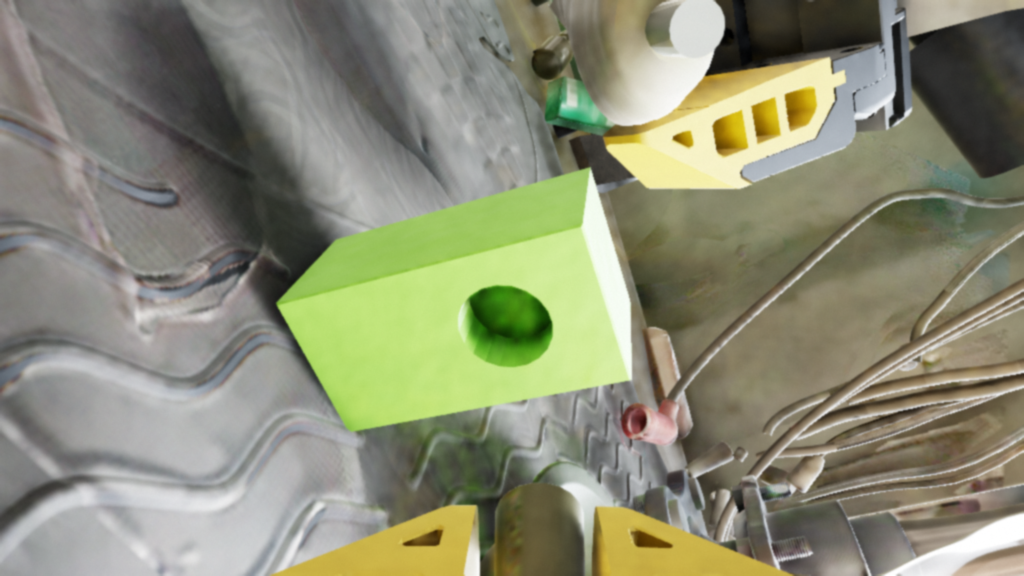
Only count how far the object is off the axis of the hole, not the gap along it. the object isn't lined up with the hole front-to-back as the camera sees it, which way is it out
back, away from the camera

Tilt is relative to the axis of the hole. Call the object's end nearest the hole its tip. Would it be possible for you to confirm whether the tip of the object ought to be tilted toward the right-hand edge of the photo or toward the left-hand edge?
It ought to be tilted toward the right-hand edge.

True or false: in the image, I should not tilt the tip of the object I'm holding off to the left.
True

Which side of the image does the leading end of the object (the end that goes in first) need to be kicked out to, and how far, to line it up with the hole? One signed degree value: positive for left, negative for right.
-6.2°

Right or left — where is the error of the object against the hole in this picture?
Right

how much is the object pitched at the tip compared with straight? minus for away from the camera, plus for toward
-3.3°

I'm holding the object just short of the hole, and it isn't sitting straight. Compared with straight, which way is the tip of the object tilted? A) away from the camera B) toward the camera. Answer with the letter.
A

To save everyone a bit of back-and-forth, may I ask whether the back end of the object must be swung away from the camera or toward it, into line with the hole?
Away
